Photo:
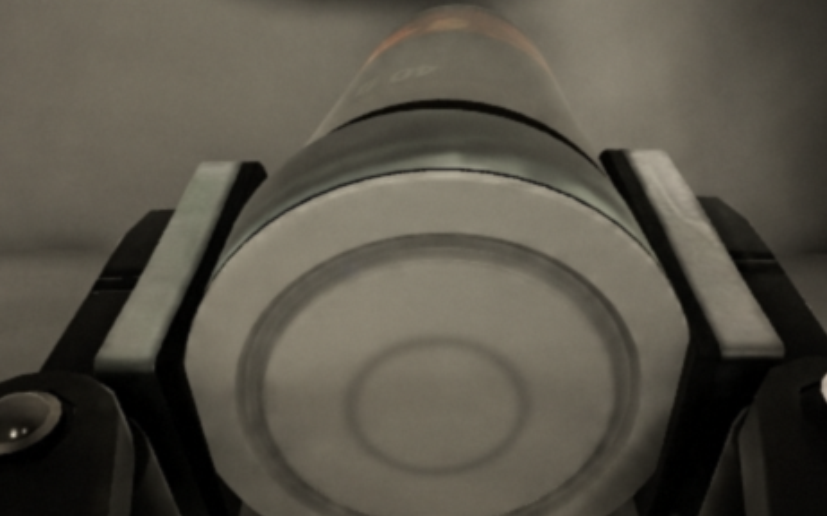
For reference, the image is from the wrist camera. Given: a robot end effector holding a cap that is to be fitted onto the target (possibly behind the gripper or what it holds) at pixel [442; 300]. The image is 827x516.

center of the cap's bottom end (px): (433, 322)
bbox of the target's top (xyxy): [252, 97, 641, 452]
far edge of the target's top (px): (429, 452)
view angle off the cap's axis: 34°
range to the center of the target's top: 7.4 cm
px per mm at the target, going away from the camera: 8.6
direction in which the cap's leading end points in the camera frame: [0.00, -0.59, 0.80]
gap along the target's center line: 6.7 mm
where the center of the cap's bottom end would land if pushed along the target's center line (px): (436, 291)
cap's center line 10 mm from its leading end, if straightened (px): (427, 380)

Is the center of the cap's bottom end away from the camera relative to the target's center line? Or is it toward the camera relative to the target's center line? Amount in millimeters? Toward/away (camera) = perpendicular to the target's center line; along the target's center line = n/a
toward, 1.0 mm

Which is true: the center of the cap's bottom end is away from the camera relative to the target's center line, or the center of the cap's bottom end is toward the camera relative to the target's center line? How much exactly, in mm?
toward, 1.0 mm

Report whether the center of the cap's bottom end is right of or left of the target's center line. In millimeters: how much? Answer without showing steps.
left, 0.7 mm

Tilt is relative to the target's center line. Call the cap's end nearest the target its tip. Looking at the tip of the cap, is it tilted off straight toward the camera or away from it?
Toward

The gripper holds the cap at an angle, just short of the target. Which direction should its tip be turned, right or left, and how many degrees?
Right, 4 degrees
